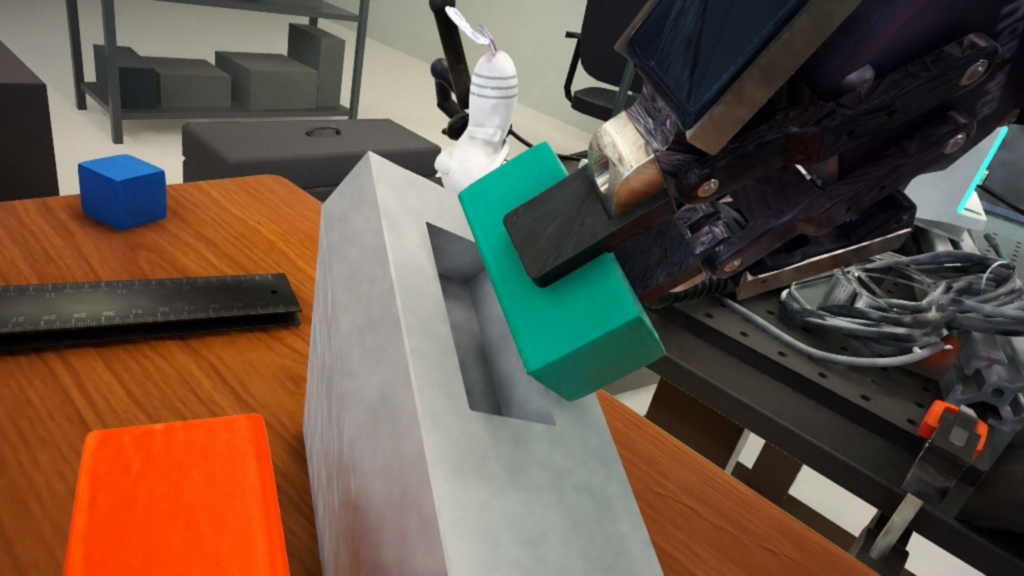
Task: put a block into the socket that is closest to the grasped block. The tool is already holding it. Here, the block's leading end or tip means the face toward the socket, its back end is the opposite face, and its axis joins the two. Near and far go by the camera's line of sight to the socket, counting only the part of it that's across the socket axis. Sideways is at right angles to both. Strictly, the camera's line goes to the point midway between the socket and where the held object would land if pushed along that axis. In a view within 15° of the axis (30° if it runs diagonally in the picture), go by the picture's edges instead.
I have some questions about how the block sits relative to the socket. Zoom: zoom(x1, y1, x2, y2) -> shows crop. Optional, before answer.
zoom(330, 130, 750, 550)
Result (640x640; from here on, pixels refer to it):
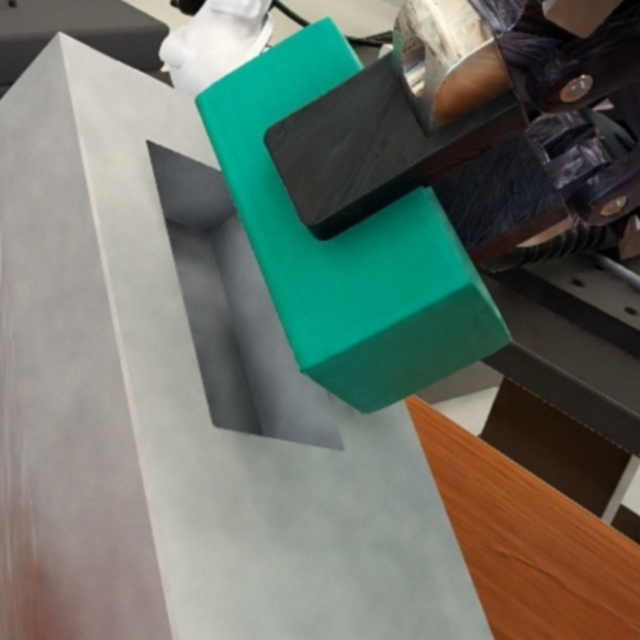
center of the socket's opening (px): [240, 288]
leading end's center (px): [275, 252]
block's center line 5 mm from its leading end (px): [300, 238]
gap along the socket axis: 1.2 cm
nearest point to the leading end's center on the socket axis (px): [285, 251]
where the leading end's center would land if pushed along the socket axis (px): [230, 289]

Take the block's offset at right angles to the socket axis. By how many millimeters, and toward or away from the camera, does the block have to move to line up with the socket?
3 mm away from the camera.

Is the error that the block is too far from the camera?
No

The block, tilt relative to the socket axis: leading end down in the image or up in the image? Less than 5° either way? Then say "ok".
up

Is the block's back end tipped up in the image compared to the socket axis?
no

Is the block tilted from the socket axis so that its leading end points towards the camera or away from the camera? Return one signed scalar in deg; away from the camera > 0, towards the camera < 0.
-16

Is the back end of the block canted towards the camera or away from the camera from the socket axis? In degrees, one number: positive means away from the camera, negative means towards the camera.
16

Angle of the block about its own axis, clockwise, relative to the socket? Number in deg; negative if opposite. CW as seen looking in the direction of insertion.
-4

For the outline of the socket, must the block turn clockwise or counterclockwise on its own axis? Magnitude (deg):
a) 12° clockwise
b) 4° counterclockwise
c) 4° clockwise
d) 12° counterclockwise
c
